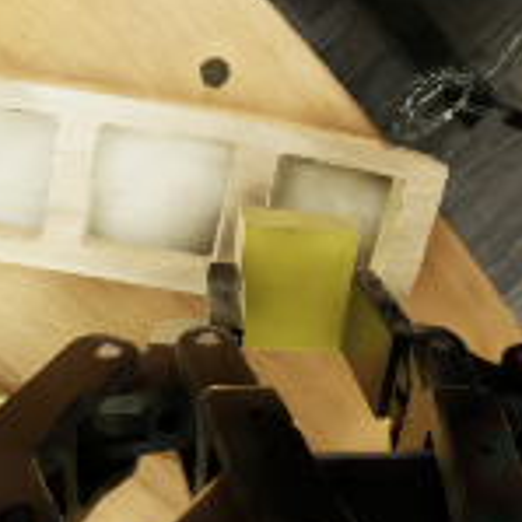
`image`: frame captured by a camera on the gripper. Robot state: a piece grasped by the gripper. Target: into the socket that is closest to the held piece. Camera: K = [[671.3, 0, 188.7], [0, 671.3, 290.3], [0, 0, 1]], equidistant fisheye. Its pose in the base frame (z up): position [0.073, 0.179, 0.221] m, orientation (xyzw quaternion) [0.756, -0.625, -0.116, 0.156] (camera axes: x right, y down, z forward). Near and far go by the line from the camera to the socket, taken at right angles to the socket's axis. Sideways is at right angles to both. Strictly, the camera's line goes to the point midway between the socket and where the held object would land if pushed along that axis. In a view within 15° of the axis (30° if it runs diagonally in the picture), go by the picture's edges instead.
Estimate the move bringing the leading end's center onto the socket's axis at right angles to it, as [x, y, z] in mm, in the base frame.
[8.3, -14.4, 0.0]

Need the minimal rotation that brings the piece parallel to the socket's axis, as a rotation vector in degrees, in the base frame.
[0, -1, 0]

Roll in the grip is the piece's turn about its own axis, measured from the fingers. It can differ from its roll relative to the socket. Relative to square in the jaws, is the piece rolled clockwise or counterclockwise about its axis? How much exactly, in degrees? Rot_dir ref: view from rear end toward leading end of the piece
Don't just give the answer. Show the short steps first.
Across its leading end, its midline runs from (232, 265) to (335, 272)
Square in the fingers, that would run from (232, 267) to (336, 270)
So it's rolled about 2° clockwise
=> Clockwise, 2 degrees

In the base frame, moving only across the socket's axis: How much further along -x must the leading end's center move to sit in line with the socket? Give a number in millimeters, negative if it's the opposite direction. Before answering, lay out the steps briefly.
Move right ≈ 16.2 mm, along [0.68, -0.73, 0.00]
Move farther from the camera ≈ 3.7 mm, along [-0.73, -0.68, 0.00]
x: 16.2 × 0.68 + 3.7 × -0.73 = 8.3 mm
=> -8.3

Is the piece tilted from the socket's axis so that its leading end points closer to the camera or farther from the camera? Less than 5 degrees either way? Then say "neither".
neither

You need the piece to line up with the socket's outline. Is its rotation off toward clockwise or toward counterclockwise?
It's off toward counterclockwise.
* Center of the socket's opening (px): (329, 229)
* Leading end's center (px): (285, 268)
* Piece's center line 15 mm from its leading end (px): (294, 289)
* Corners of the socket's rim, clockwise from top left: (279, 151), (408, 180), (373, 300), (249, 277)
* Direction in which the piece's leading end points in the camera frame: [-0.03, -0.37, 0.93]

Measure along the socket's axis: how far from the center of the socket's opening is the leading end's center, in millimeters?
Can't tell exactly at this size: about 6 to 27 mm. A closer look would help.
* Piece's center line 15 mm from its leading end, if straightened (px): (294, 290)
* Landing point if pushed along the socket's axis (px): (275, 246)
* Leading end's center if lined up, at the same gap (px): (344, 249)
